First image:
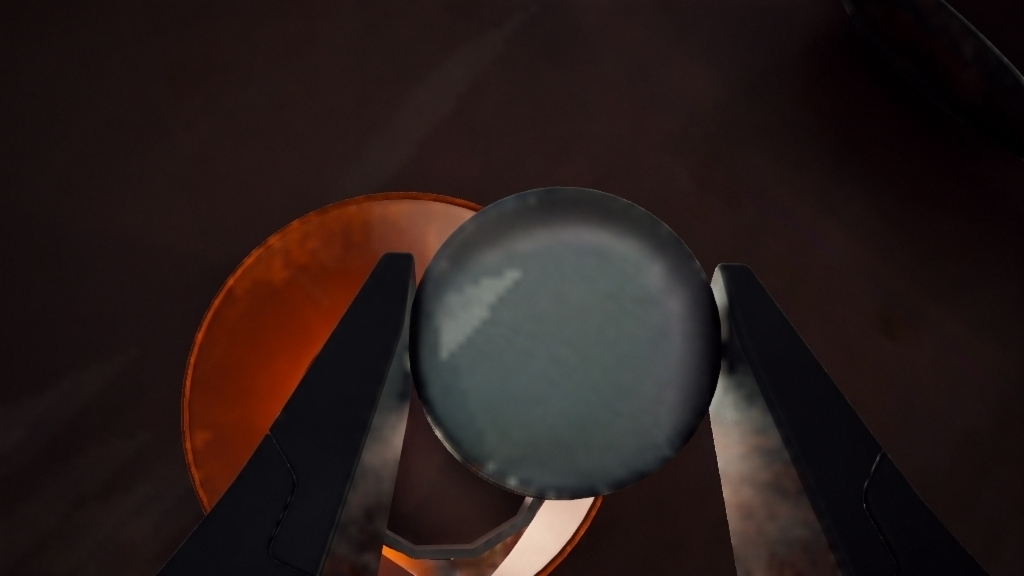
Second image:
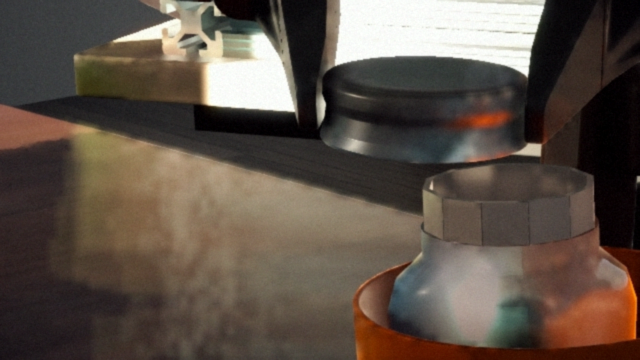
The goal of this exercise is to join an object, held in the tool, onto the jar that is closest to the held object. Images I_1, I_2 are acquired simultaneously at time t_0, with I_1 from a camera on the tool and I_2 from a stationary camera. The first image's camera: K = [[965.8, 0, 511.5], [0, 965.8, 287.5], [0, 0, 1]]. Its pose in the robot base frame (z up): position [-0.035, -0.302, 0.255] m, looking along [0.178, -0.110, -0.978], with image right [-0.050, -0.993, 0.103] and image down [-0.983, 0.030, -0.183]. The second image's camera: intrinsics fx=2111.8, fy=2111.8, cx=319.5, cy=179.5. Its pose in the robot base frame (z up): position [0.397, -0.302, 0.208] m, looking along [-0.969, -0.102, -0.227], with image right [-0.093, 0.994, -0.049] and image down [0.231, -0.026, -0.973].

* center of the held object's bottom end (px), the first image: [558, 350]
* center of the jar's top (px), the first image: [443, 440]
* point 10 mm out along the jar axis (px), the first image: [446, 438]
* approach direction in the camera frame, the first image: [-0.10, 0.18, 0.98]
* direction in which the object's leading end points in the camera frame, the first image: [-0.04, 0.20, 0.98]
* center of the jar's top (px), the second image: [508, 182]
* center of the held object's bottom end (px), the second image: [424, 138]
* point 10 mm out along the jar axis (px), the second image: [507, 135]
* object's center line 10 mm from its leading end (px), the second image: [425, 89]
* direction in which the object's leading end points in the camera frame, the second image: [-0.01, 0.97, 0.26]
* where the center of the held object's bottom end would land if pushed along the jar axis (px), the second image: [426, 197]
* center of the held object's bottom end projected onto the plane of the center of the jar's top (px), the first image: [546, 359]

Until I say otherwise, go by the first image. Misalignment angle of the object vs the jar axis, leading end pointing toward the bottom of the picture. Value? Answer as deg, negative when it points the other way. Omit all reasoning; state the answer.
1

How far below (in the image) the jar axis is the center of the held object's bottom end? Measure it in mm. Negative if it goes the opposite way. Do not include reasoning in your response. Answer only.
-12

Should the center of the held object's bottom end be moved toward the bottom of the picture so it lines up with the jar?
yes

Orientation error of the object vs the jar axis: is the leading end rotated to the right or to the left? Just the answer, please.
right

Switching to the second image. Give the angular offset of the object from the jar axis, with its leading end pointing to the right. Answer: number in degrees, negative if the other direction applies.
-4
